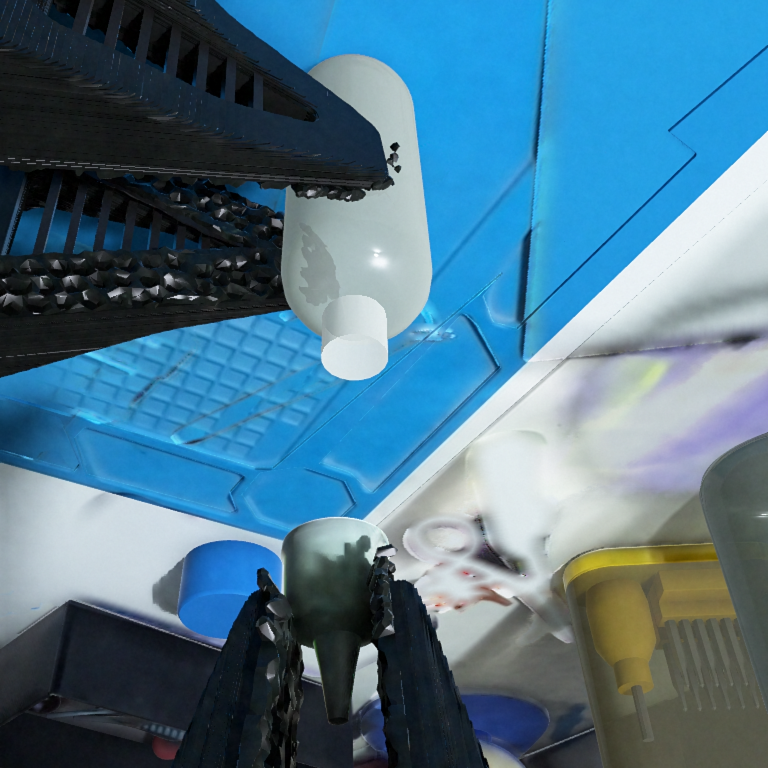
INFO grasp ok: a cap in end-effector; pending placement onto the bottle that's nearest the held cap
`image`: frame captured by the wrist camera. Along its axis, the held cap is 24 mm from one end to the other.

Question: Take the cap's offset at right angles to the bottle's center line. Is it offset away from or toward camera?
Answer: Away
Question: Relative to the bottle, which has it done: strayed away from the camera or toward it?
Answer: away
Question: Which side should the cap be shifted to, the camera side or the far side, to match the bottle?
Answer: The camera side, 1.9 mm.
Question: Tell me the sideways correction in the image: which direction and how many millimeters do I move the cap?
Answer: Right, 3.0 mm
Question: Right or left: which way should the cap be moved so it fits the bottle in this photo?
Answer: right
